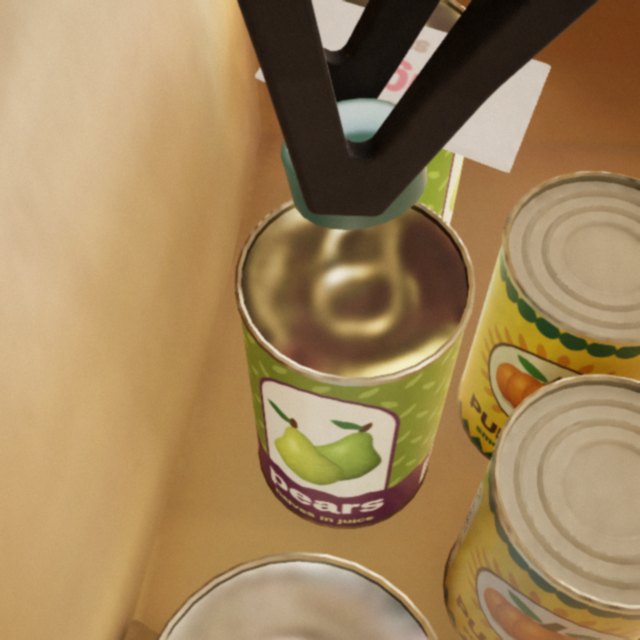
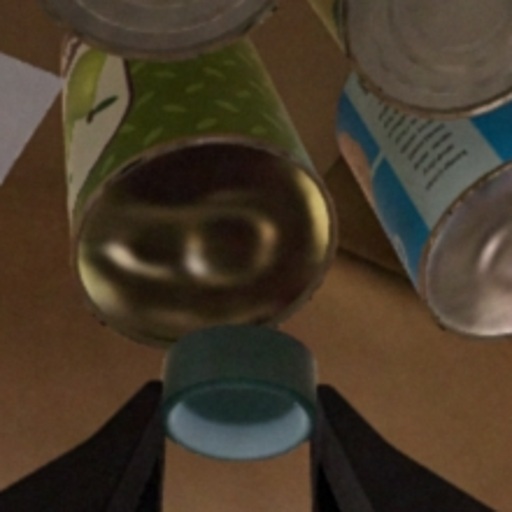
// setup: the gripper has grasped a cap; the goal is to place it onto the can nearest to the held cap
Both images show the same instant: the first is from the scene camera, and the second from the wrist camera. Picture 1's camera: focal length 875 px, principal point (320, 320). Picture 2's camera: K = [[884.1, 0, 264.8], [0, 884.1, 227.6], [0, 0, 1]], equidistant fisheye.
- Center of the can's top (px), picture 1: (354, 280)
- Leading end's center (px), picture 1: (359, 183)
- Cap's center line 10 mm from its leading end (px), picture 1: (351, 144)
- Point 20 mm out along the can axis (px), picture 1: (357, 228)
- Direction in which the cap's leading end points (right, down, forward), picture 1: [0.19, 0.67, 0.72]
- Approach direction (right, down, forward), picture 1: [0.00, 0.53, 0.85]
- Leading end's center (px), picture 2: (239, 370)
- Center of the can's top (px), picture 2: (205, 250)
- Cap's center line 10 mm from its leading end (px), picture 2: (238, 417)
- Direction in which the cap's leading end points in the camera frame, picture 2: [0.00, -0.72, 0.69]
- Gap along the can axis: 35.3 mm
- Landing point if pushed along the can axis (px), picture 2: (207, 251)
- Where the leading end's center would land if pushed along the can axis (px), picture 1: (353, 282)
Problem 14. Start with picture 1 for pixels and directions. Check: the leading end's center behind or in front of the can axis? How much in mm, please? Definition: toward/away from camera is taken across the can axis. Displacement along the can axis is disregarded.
0.4 mm in front
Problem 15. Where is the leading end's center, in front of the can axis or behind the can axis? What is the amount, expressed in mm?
0.4 mm in front
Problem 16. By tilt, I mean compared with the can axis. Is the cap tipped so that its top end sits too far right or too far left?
left
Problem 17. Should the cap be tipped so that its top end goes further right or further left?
right
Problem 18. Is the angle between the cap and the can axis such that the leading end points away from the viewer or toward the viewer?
Toward
